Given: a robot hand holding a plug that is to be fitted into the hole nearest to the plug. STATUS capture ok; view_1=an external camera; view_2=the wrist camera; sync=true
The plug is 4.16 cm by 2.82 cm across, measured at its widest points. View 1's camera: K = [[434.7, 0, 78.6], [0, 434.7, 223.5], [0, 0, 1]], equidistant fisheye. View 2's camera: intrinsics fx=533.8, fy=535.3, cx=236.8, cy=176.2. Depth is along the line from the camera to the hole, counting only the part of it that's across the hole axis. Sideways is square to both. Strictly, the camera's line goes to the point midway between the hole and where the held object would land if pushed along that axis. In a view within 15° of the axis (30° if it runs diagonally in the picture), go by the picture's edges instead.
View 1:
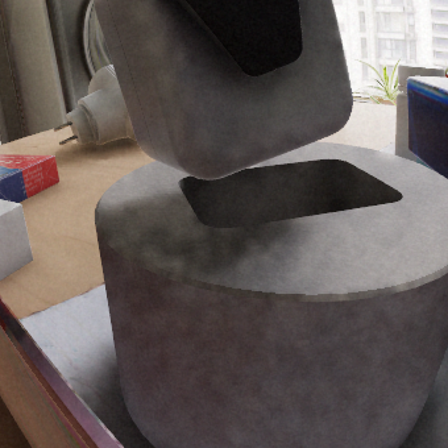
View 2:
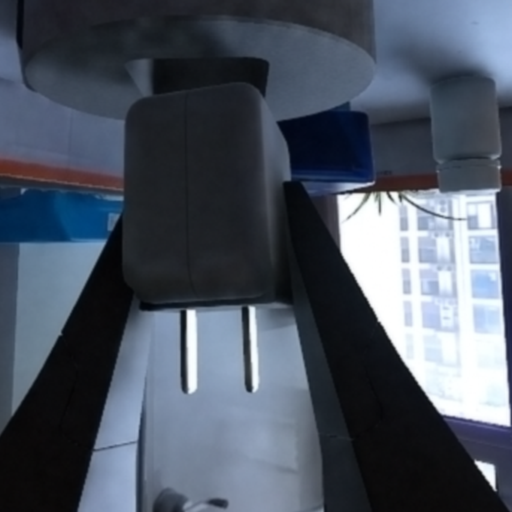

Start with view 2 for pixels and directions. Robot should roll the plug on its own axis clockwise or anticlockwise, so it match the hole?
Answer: clockwise

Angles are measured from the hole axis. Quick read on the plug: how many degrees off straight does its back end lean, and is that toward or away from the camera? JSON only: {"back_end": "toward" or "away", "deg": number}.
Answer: {"back_end": "toward", "deg": 9}

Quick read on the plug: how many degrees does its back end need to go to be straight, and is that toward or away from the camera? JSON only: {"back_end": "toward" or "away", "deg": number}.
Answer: {"back_end": "away", "deg": 9}

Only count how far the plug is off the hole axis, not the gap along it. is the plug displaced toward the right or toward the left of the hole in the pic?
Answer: toward the right

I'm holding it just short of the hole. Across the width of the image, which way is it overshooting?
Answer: To the right.

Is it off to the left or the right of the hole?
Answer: right

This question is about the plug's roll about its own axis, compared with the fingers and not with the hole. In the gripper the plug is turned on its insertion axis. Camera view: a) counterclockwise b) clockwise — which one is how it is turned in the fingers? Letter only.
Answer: a

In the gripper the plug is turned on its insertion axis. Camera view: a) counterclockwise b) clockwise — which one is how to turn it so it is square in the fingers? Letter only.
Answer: b

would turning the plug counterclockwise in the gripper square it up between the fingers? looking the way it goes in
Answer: no

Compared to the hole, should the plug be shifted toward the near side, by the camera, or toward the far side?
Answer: Toward the far side, 7.2 mm.
